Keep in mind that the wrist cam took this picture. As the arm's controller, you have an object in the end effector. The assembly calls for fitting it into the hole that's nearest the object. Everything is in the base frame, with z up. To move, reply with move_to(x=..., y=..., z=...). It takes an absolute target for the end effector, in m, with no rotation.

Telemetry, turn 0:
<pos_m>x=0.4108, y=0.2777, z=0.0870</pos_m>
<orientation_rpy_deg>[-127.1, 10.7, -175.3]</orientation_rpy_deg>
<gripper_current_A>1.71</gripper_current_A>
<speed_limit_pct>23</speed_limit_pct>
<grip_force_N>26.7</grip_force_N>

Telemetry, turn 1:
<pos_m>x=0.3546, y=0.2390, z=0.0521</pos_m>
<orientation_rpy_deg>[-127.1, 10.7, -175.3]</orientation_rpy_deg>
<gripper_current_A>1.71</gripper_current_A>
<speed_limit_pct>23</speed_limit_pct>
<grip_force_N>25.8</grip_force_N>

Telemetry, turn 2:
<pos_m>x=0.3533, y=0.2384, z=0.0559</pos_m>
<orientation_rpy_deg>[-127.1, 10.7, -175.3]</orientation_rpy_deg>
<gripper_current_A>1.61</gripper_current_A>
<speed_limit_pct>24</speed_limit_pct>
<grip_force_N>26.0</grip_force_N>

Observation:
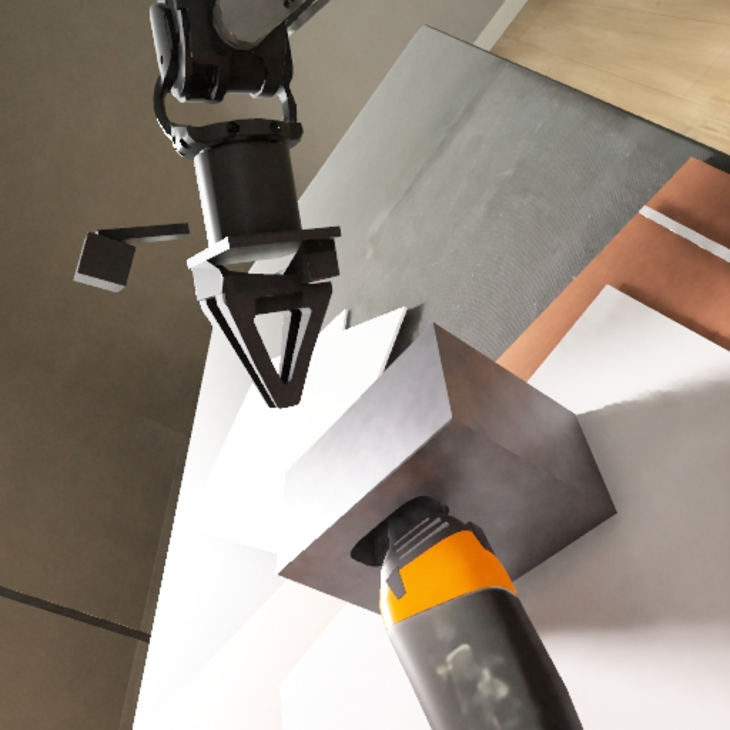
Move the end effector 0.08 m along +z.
move_to(x=0.3533, y=0.2384, z=0.1359)
